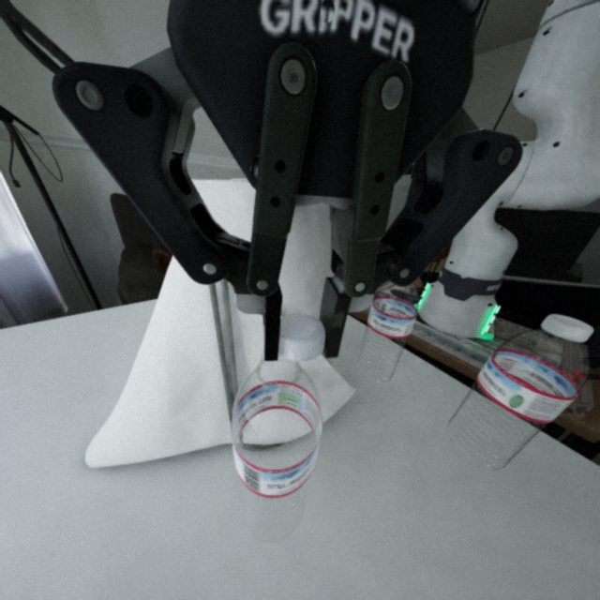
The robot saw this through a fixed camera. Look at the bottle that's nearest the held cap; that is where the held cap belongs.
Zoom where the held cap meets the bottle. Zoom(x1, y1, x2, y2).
zoom(220, 260, 360, 400)
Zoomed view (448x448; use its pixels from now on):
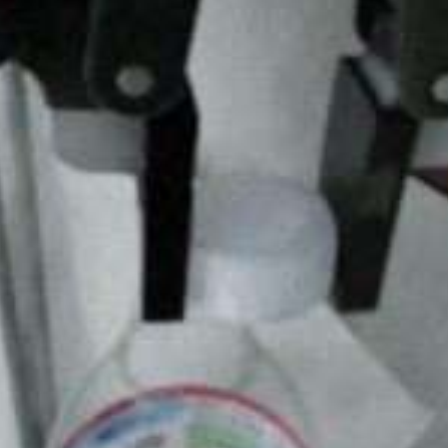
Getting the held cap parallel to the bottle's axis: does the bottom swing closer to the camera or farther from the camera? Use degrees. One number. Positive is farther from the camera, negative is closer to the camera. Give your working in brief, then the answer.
If it were straight, the held cap would be seen about 51° from end-on
It's seen about 50° from end-on
Its top leans 51 - 50 = 1° closer to the camera, so its bottom points farther from the camera
Answer: -1
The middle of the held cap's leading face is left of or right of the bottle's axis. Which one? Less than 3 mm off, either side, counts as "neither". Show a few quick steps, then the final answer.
Bottom at [252, 266], bottle at [190, 307]
Gap along the axis ≈ 11.8 mm
Pushed straight on, it lands at [247, 316]
Its miss has a component of 57.7 px right
Scale that way ≈ 5.45 px/mm
Offset = 57.7 / 5.45 = 10.6 mm
Answer: Right
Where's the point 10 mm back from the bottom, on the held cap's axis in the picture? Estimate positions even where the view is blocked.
[256, 220]
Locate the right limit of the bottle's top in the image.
[251, 311]
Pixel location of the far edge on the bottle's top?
[195, 268]
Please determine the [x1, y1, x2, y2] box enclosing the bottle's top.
[129, 268, 251, 354]
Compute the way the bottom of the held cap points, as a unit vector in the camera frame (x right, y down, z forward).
[-0.07, 0.88, 0.48]
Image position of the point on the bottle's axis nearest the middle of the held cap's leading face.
[192, 257]
